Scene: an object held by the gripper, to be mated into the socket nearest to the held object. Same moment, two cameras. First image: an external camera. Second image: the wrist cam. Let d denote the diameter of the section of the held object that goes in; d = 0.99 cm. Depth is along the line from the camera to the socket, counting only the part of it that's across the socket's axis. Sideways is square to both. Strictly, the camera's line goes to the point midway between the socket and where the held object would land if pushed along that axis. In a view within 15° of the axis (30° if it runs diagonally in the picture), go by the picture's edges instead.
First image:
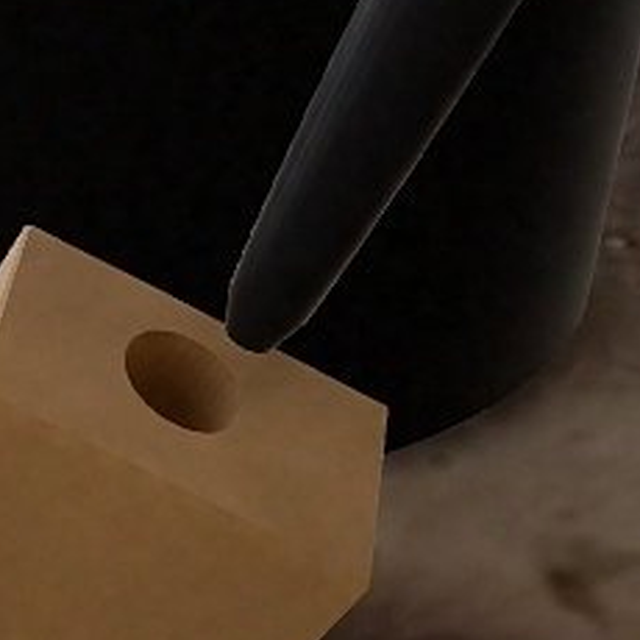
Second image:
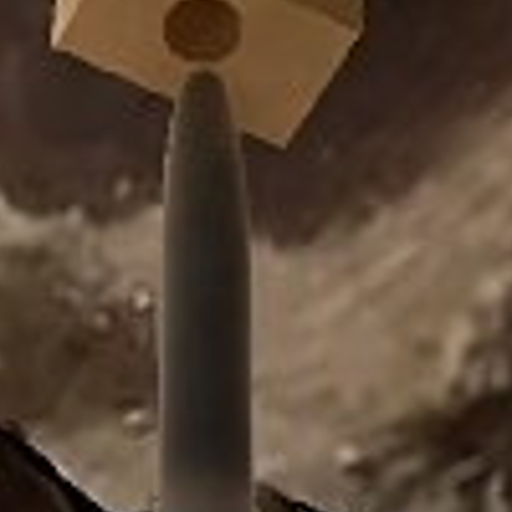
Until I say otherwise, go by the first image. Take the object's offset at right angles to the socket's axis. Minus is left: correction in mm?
-2.1 mm

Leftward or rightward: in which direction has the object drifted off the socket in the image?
Rightward

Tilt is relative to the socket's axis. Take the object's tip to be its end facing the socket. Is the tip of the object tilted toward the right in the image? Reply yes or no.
yes

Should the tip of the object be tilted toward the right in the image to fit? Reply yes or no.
no

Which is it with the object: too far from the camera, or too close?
Too close to the camera, 1.8 mm.

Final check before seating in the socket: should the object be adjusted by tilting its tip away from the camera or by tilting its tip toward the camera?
It should be adjusted by tilting its tip 9° away from the camera.
